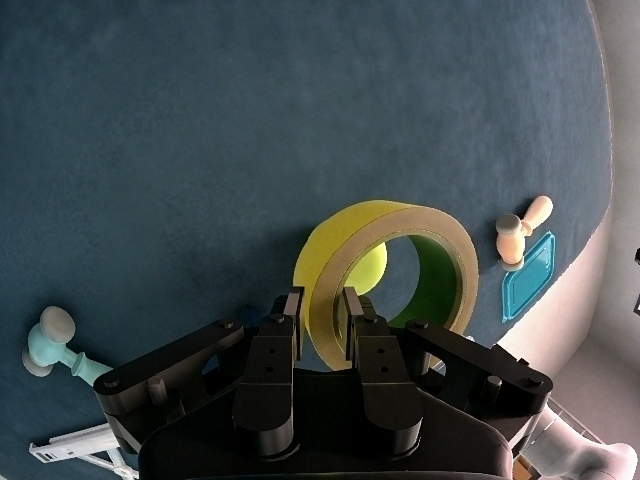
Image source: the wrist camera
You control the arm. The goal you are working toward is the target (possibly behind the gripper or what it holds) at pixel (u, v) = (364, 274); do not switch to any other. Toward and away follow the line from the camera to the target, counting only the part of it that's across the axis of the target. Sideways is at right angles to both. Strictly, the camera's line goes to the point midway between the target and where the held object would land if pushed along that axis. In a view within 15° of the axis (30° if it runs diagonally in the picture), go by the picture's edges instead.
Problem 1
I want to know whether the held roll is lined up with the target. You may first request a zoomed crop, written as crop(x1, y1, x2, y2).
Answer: crop(230, 160, 490, 420)
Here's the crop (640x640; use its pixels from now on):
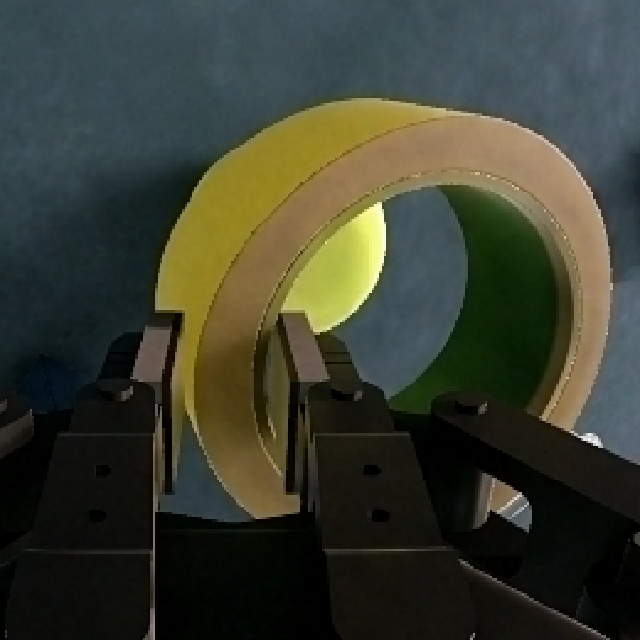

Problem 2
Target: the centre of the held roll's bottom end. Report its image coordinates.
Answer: [347, 289]

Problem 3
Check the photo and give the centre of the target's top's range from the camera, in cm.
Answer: 21.5 cm

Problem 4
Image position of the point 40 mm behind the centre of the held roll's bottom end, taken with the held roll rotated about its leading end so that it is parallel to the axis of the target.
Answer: [429, 365]

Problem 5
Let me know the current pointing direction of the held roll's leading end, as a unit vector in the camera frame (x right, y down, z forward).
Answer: [-0.23, -0.18, 0.96]

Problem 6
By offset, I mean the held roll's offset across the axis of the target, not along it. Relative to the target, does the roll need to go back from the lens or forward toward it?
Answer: Back from the lens, 2.8 mm.

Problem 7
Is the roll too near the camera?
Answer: Yes

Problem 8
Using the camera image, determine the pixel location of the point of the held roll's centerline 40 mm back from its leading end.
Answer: [415, 342]

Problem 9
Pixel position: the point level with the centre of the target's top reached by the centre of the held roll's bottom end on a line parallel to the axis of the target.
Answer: [328, 271]

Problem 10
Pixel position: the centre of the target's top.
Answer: [329, 281]

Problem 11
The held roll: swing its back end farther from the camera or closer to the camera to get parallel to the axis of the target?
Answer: farther

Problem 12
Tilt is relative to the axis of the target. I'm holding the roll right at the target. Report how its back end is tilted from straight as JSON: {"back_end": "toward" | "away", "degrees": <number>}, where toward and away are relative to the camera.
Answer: {"back_end": "toward", "degrees": 12}

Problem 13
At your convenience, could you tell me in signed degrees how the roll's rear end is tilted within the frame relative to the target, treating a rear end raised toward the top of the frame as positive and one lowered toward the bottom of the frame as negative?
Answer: +2°
